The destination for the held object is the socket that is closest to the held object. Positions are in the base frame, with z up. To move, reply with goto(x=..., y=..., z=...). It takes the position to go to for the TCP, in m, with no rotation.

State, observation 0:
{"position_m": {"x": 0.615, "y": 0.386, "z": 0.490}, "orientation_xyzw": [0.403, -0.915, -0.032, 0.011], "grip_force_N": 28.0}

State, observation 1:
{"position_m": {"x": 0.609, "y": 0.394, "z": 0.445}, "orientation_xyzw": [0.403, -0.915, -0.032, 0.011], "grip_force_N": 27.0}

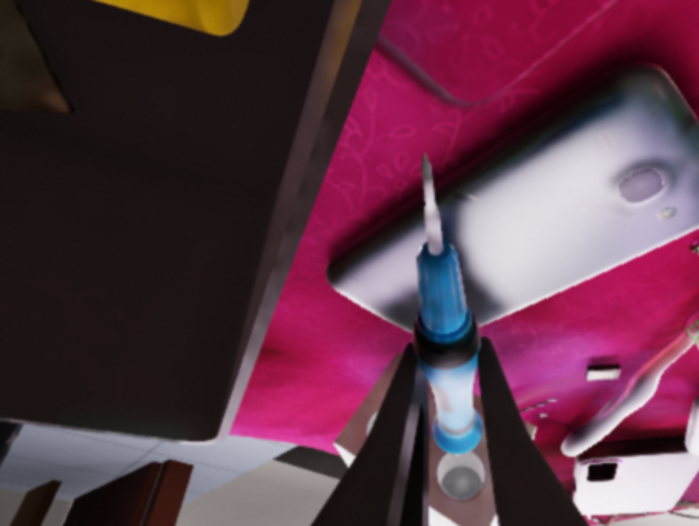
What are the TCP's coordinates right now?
{"x": 0.609, "y": 0.394, "z": 0.445}

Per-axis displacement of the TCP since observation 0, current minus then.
{"x": -0.006, "y": 0.008, "z": -0.045}

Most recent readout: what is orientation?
[0.403, -0.915, -0.032, 0.011]
